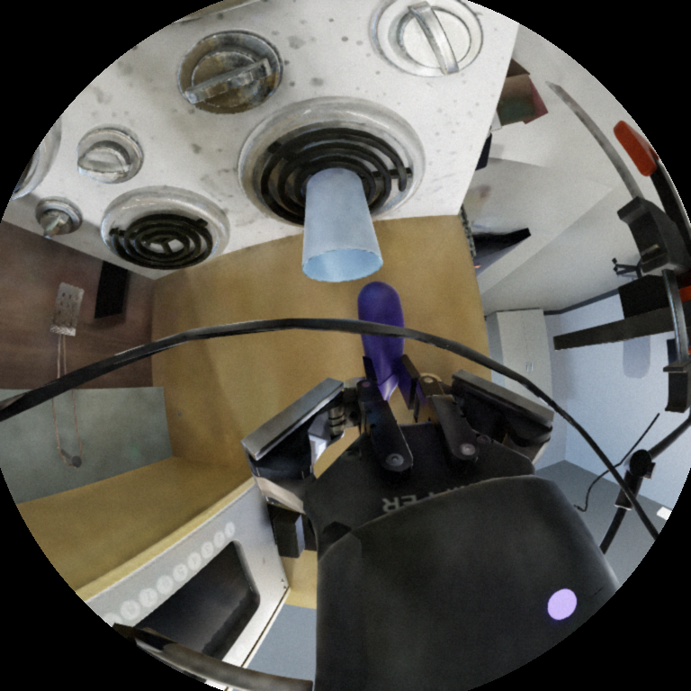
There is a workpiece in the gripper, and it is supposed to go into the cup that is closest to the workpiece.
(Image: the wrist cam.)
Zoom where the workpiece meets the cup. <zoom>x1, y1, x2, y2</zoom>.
<zoom>220, 200, 490, 470</zoom>
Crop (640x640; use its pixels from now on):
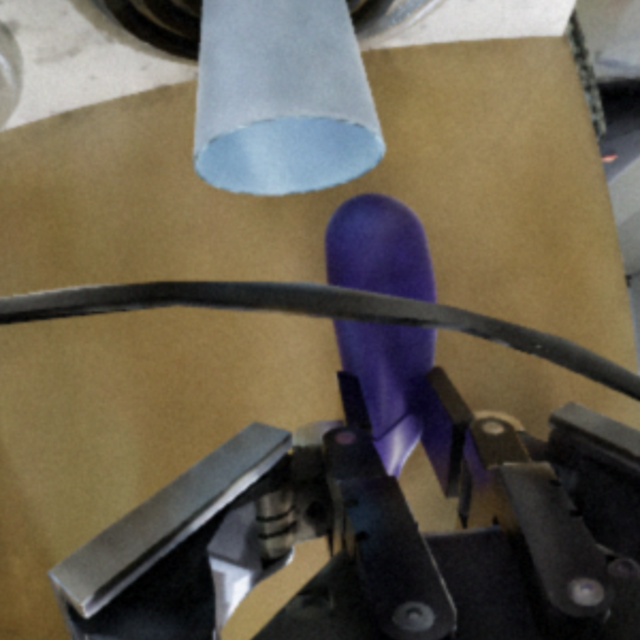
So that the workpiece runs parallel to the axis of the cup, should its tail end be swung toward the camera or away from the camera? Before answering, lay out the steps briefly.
If it were straight, the workpiece would be seen about 70° from end-on
It's seen about 75° from end-on
Its tail end leans 75 - 70 = 5° away from the camera, so its leading end points toward the camera
=> toward
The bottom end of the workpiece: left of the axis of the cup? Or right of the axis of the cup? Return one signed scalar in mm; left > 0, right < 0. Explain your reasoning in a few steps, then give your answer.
Leading end at [368, 194], cup at [289, 160]
Gap along the axis ≈ 1.1 mm
Pushed straight in, it lands at [367, 190]
Its miss has a component of 73.6 px right
Scale that way ≈ 3.65 px/mm
Offset = 73.6 / 3.65 = 20.2 mm
=> -20.2
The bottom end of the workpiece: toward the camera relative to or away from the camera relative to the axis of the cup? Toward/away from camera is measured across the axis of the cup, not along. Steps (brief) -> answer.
Leading end at [368, 194], cup at [289, 160]
Gap along the axis ≈ 1.1 mm
Pushed straight in, it lands at [367, 190]
Its miss has a component of 38.1 px away from the camera
Scale that way ≈ 1.33 px/mm
Offset = 38.1 / 1.33 = 28.6 mm
=> away
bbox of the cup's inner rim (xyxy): [197, 119, 381, 193]
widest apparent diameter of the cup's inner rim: 184 px
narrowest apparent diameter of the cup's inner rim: 72 px
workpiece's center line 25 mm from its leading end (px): [378, 277]
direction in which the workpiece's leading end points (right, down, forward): [-0.10, -0.99, 0.02]
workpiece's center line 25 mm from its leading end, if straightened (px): [378, 275]
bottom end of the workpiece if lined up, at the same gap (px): [290, 165]
